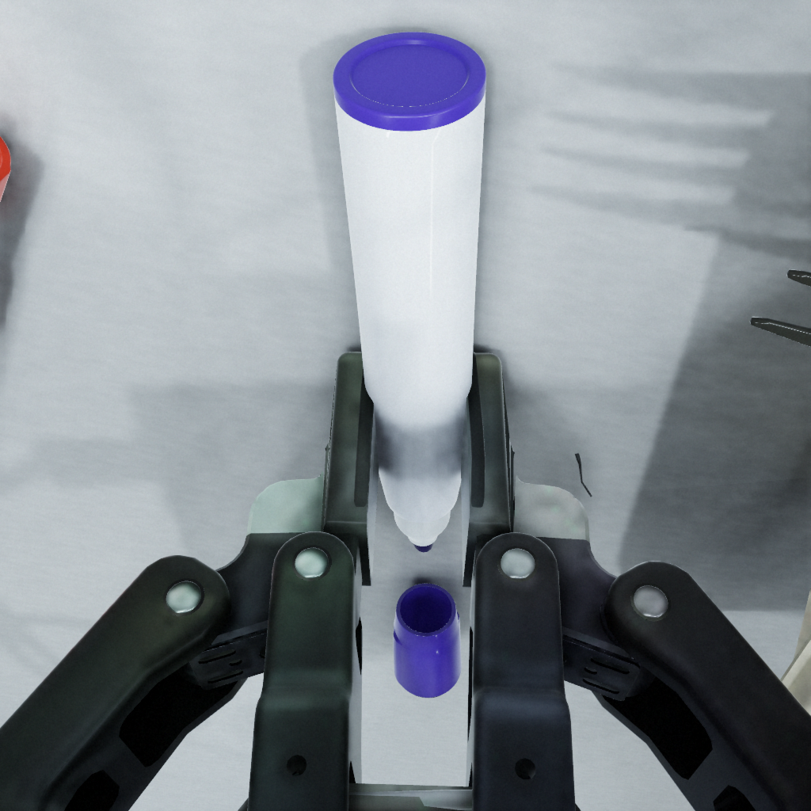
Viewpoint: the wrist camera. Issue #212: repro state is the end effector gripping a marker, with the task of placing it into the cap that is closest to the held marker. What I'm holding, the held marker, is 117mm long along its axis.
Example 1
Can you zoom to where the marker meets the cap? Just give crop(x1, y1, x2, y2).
crop(330, 430, 570, 670)
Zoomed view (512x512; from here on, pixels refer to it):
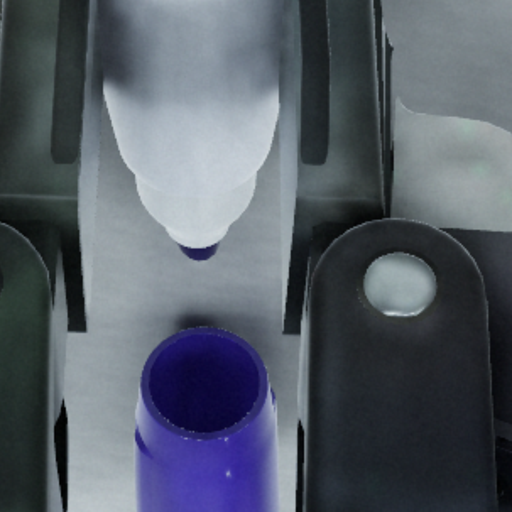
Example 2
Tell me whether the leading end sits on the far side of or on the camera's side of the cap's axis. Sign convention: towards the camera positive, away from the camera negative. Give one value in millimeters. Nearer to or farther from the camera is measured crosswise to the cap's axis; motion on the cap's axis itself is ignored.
-3.2
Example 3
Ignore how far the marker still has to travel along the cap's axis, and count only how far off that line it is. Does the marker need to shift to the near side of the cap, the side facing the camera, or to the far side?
near
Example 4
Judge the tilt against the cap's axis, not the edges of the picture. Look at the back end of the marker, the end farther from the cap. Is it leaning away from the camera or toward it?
Toward it
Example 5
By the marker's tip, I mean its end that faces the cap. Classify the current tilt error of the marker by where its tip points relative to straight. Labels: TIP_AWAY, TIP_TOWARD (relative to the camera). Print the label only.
TIP_AWAY
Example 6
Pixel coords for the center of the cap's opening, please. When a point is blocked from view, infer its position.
(204, 382)
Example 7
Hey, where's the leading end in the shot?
(201, 250)
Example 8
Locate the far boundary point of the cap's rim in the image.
(202, 333)
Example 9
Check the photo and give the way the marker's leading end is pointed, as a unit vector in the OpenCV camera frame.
[0.03, 0.62, 0.79]
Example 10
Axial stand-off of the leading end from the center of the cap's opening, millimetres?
21.9 mm
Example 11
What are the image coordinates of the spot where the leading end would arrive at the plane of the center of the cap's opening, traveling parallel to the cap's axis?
(205, 357)
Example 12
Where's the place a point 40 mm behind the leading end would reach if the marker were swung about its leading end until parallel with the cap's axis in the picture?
(194, 2)
